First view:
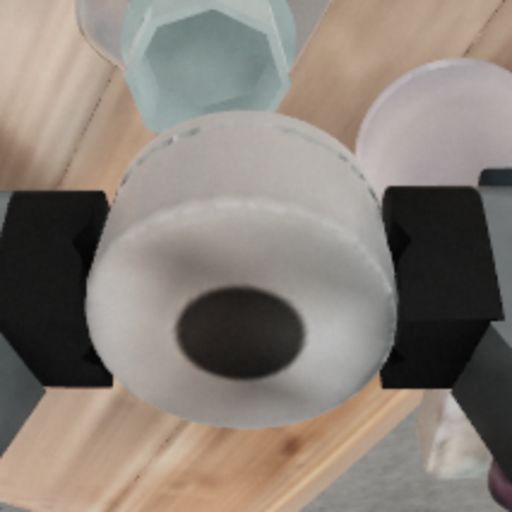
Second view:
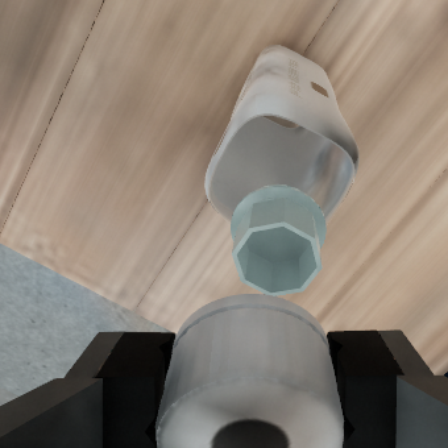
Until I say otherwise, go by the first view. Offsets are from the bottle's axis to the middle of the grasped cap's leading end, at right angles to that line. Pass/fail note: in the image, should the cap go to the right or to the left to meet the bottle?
To the left
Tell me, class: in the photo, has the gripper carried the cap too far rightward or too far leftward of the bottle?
It has carried it too far rightward.
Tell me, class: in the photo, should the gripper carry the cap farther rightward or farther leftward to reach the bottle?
It should carry it farther leftward.
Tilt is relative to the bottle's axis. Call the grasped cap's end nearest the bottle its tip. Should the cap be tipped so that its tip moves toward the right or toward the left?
Its tip should move toward the left.
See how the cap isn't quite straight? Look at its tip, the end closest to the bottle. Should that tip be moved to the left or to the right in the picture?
Left
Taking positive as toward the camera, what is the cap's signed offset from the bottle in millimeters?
-4 mm
